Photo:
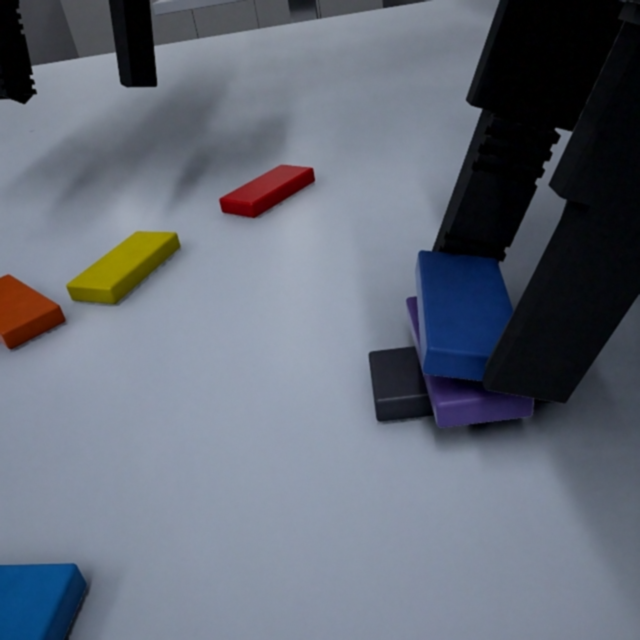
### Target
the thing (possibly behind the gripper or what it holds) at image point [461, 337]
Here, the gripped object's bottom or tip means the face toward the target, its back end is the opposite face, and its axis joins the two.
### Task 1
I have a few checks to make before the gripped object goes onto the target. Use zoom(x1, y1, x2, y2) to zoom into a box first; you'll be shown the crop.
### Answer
zoom(320, 230, 540, 450)
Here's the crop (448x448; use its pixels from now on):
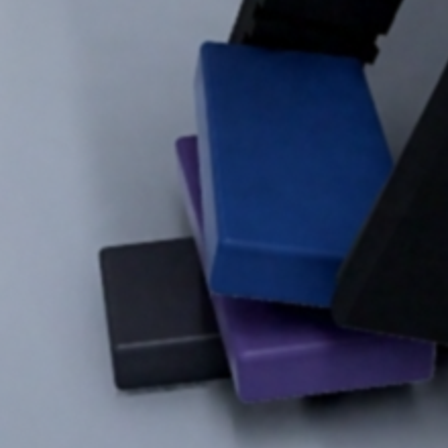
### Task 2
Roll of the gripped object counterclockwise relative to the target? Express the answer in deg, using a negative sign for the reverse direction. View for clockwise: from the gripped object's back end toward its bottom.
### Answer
-7
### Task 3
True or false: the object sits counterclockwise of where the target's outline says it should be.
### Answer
False.
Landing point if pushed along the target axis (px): (288, 219)
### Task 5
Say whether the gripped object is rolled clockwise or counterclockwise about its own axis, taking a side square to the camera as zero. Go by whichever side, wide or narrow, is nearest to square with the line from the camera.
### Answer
Counterclockwise
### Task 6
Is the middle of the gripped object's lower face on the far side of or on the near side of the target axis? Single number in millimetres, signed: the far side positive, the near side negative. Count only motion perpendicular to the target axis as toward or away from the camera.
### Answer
0.0
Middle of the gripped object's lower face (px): (287, 188)
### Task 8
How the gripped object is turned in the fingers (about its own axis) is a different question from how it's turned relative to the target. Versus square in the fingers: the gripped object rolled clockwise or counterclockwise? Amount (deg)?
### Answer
Clockwise, 7 deg
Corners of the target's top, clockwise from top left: (171, 134), (329, 112), (442, 331), (235, 358)
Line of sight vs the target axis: 55 deg
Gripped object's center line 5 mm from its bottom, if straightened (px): (286, 149)
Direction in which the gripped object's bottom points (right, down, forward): [-0.08, 0.84, 0.54]
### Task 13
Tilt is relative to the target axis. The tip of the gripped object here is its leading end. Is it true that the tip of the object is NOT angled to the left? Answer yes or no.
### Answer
no
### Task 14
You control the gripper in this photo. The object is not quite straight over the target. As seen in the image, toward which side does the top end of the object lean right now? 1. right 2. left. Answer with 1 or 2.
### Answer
1
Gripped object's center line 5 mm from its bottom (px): (296, 149)
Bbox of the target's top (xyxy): [171, 112, 442, 358]
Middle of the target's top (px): (288, 219)
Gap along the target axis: 4.2 mm
